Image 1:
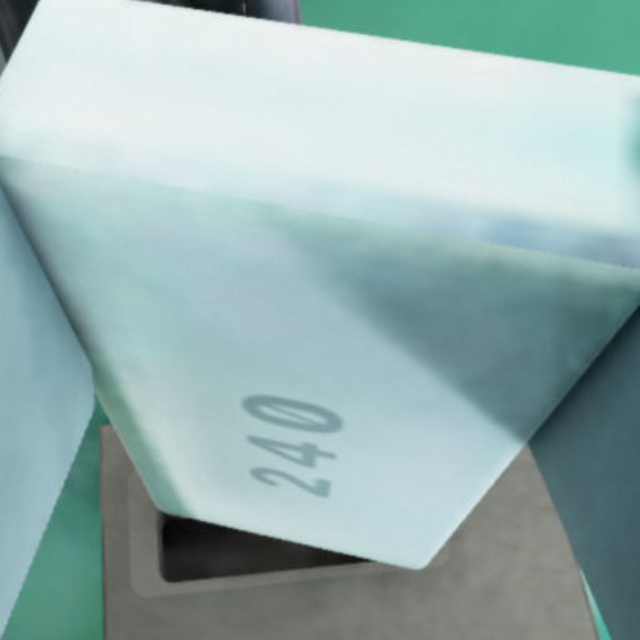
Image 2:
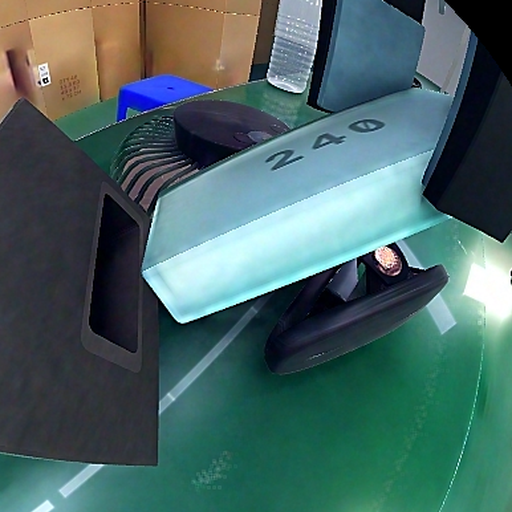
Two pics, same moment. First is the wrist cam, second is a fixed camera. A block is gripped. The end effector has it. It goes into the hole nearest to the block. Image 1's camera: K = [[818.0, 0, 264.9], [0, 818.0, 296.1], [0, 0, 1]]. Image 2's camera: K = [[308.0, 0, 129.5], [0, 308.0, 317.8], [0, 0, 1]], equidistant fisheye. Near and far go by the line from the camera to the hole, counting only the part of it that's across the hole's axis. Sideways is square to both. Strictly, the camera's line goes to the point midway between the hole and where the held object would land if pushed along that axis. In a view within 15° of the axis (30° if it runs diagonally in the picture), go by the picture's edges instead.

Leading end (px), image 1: x=296, y=493
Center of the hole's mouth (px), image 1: x=287, y=516
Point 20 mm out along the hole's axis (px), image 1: x=300, y=485
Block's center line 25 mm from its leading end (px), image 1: x=299, y=442
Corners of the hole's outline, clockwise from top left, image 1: x=154, y=477, x=403, y=454, x=423, y=556, x=159, y=584
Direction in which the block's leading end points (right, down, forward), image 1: [0.02, 0.48, 0.88]
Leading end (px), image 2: x=165, y=247
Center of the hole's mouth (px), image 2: x=119, y=265
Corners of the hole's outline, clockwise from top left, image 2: x=105, y=191, x=140, y=225, x=137, y=355, x=88, y=329
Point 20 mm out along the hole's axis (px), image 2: x=186, y=237
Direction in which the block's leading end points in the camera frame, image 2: [-0.81, 0.33, 0.48]
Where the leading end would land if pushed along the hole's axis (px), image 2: x=120, y=266
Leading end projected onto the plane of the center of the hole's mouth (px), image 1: x=288, y=514
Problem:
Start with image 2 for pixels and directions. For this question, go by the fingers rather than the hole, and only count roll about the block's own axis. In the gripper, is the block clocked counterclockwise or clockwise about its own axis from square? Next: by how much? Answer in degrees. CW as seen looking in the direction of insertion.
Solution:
Clockwise, 11°
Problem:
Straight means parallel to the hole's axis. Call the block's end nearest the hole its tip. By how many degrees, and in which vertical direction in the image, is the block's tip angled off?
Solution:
3° down
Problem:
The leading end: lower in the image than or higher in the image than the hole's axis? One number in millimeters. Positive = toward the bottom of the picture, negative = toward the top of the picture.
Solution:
0.3
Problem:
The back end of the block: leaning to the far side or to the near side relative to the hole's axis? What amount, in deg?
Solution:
Far side, 4°
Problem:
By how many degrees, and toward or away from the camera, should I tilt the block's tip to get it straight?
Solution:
4 degrees, away from the camera.
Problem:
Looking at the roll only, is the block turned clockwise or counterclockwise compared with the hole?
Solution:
Clockwise
